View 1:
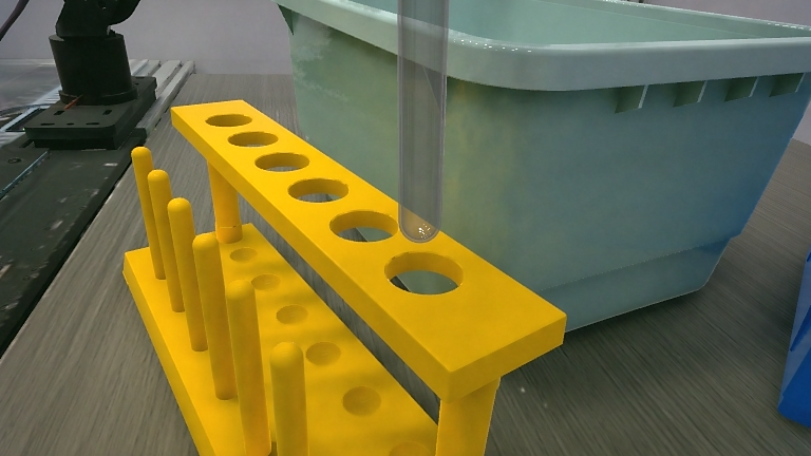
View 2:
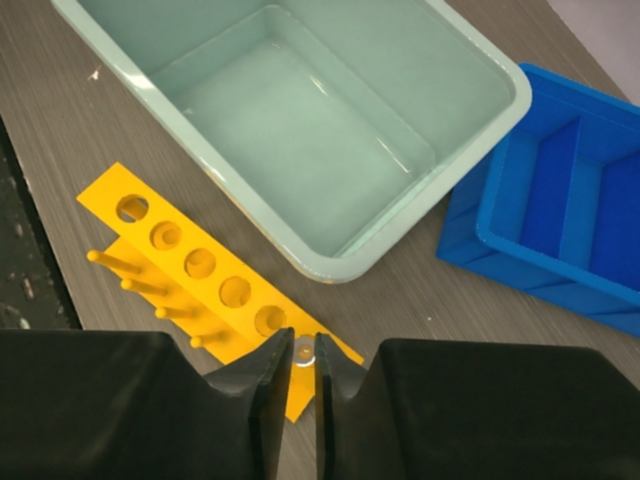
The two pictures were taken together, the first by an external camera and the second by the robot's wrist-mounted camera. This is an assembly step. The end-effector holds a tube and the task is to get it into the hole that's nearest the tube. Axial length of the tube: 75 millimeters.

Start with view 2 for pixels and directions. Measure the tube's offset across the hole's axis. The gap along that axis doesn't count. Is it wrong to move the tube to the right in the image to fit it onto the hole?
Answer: No

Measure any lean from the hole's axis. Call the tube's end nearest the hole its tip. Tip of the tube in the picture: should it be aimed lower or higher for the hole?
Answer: higher

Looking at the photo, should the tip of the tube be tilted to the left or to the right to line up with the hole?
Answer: To the left.

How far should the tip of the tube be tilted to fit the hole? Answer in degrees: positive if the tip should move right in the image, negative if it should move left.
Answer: -4°

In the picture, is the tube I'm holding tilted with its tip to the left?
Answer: No
